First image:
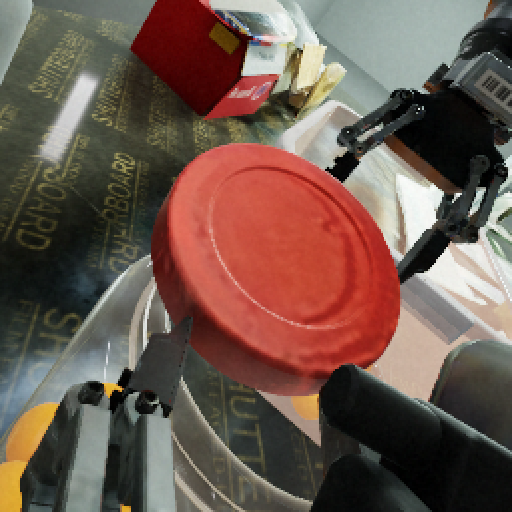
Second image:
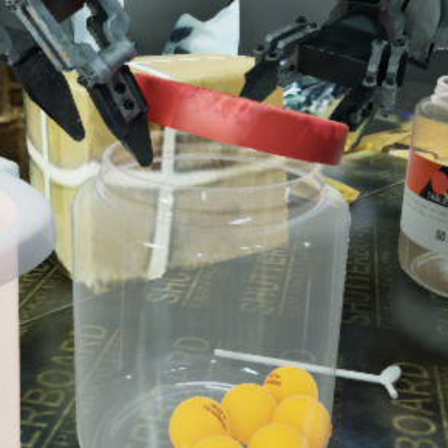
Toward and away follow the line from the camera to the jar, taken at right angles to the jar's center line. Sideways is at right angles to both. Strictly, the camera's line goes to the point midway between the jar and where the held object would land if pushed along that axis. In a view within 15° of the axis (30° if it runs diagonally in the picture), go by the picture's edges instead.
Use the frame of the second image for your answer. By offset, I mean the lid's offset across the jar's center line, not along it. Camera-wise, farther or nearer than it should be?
Nearer
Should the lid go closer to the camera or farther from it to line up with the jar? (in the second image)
Farther
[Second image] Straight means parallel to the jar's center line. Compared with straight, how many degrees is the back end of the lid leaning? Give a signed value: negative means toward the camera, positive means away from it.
+11°
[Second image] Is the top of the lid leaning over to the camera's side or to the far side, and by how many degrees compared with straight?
To the far side, 11 degrees.
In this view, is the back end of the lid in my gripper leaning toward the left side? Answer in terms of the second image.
No
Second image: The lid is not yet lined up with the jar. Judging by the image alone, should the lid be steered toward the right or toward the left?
Toward the left
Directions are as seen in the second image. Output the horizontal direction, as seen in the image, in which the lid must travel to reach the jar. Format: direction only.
left
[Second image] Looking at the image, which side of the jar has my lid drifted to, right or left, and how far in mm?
Right, 10.9 mm
